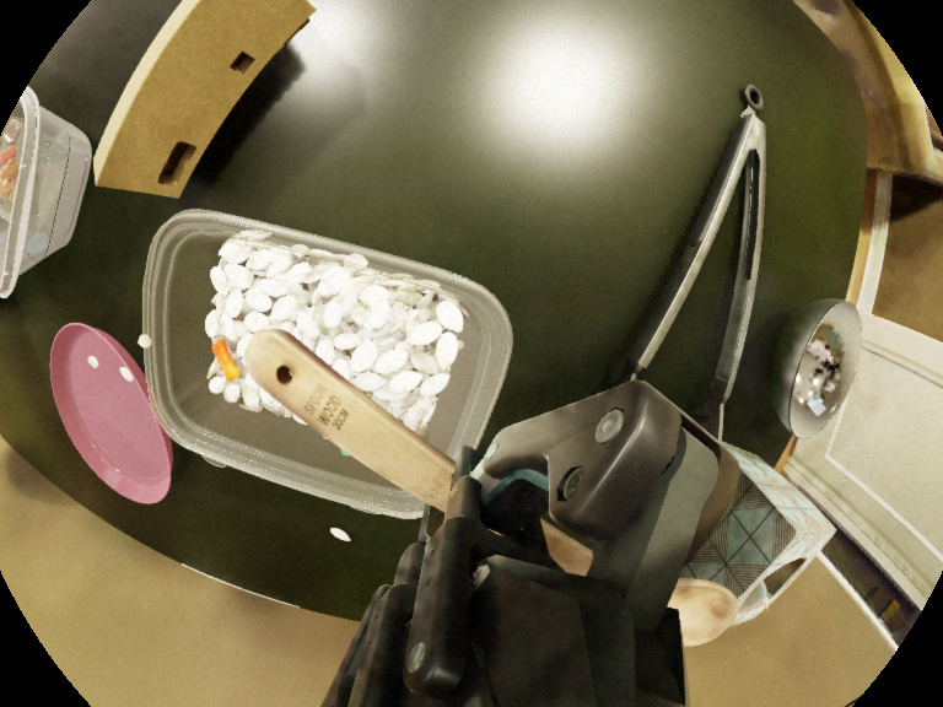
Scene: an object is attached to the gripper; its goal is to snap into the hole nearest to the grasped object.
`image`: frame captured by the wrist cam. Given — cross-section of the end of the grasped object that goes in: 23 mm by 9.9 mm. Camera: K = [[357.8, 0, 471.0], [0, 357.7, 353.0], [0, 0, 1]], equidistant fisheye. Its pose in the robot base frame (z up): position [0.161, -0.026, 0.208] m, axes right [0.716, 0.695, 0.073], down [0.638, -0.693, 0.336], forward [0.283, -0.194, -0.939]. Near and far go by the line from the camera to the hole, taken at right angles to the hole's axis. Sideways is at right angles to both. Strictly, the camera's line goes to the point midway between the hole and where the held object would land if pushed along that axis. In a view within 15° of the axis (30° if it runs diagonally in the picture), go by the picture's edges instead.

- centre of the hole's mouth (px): (176, 164)
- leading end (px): (253, 341)
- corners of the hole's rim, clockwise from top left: (177, 140), (198, 146), (176, 186), (155, 183)
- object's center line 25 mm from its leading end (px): (298, 380)
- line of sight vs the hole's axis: 34°
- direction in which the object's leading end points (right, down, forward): [-0.81, -0.58, -0.06]
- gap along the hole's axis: 125.3 mm
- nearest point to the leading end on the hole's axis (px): (263, 329)
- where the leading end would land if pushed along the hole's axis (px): (169, 173)

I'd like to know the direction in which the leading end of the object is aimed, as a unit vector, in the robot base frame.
[-0.97, -0.15, -0.20]

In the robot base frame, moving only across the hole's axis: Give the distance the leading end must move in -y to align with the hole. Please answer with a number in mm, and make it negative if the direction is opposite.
-6.6

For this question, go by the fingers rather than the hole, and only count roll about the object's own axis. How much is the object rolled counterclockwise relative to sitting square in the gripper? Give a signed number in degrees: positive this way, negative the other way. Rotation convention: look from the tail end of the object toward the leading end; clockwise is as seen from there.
2

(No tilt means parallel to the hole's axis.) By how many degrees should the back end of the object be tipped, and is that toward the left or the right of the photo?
15°, toward the left.

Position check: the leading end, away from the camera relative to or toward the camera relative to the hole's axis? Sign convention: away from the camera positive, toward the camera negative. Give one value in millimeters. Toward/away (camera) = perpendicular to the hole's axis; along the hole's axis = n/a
3.2

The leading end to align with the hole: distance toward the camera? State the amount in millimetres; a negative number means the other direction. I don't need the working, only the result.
3.2

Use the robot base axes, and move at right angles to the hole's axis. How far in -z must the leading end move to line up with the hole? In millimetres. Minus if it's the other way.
0.9

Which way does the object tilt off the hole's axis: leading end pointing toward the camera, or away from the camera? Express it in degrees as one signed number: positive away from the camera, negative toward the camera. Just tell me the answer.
0

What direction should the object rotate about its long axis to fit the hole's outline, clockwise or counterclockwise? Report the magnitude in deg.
9° counterclockwise

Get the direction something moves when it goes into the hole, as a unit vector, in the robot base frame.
[-0.93, 0.06, -0.36]
